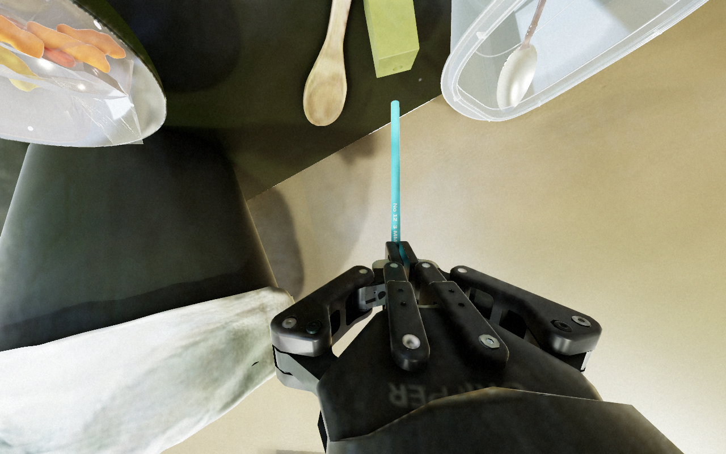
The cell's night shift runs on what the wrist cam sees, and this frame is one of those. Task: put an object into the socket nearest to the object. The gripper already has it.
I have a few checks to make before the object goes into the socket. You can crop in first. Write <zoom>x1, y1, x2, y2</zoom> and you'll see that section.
<zoom>350, 50, 450, 150</zoom>
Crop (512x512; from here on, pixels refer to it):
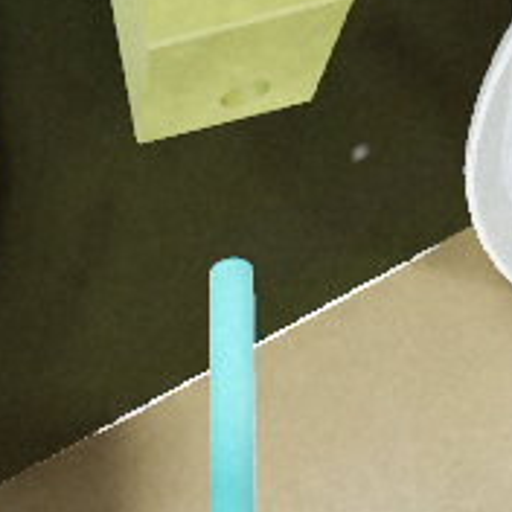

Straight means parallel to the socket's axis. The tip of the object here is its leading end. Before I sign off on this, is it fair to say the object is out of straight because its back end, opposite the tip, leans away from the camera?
No

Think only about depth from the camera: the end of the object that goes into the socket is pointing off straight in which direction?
Away from the camera

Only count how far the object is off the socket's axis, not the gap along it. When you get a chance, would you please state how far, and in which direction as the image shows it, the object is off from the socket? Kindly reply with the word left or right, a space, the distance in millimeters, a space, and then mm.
left 7 mm

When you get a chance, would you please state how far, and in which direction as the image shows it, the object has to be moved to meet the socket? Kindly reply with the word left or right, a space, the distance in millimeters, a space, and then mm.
right 7 mm
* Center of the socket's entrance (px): (245, 94)
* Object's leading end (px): (231, 269)
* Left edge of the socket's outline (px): (221, 102)
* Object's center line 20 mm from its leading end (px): (231, 383)
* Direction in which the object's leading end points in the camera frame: [0.01, -0.99, 0.11]
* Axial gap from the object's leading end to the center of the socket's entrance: 24 mm
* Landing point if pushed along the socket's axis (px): (203, 106)
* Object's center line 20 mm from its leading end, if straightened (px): (252, 396)
